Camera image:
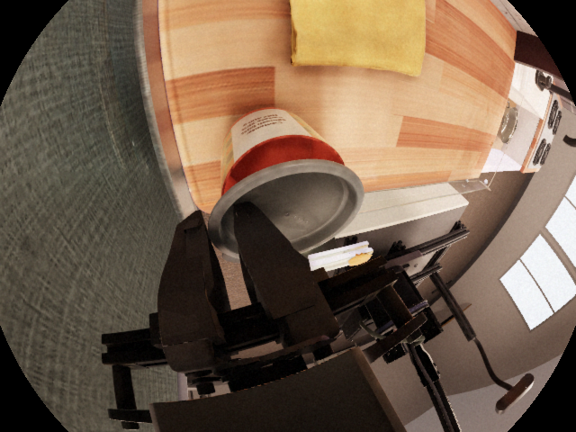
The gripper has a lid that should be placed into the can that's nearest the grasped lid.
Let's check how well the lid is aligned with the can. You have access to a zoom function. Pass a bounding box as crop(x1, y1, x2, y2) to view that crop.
crop(170, 30, 410, 270)
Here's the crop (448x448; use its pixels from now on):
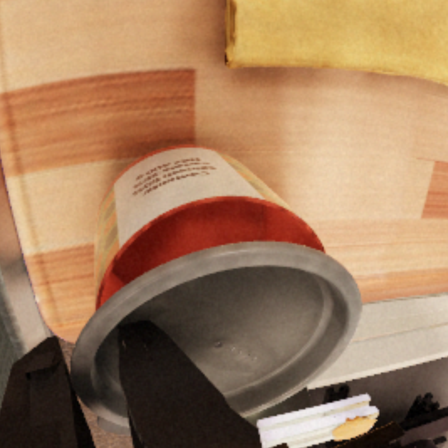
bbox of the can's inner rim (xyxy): [99, 200, 326, 394]
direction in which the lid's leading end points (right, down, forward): [-0.27, -0.80, 0.54]

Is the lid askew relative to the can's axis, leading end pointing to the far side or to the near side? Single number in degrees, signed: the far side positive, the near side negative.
-13

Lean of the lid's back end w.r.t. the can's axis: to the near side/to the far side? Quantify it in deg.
13° to the far side
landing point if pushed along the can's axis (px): (204, 307)
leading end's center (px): (217, 340)
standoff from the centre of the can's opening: 13 mm
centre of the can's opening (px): (220, 313)
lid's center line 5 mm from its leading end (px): (223, 358)

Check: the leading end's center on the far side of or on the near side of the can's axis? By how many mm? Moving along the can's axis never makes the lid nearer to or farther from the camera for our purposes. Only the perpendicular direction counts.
4 mm to the near side

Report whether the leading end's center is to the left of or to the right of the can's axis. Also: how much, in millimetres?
3 mm left

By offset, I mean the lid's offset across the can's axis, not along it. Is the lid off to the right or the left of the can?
It's off to the left.
